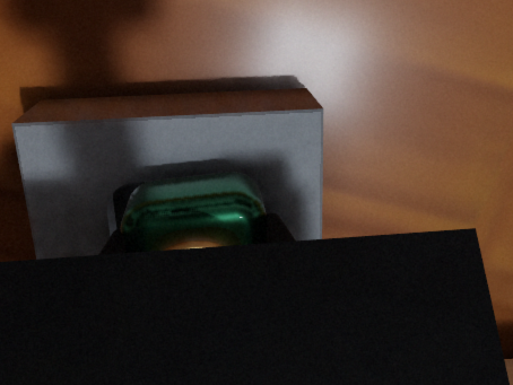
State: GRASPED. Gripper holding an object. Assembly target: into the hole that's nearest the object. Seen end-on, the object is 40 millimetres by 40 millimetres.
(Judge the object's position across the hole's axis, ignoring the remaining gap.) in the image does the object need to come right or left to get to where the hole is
left
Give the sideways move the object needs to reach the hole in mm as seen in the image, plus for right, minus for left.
-6.6 mm
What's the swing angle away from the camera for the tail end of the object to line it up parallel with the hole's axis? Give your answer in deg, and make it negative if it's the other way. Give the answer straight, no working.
0
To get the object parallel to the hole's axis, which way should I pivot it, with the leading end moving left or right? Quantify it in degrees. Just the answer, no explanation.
0°
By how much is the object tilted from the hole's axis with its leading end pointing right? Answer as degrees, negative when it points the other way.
0
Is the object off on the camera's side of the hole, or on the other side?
the camera's side
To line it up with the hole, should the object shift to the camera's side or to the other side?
the other side
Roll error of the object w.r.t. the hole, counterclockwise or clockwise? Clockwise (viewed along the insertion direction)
counterclockwise
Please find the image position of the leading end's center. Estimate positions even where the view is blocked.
[199, 234]
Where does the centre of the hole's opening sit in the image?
[177, 242]
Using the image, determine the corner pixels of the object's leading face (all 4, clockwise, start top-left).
[125, 182], [256, 167], [267, 282], [146, 296]
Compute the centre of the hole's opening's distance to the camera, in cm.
19.2 cm
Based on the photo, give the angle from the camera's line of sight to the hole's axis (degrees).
25
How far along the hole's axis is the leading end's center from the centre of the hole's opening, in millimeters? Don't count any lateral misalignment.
2.3 mm
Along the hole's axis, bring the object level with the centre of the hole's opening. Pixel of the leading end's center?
[199, 231]
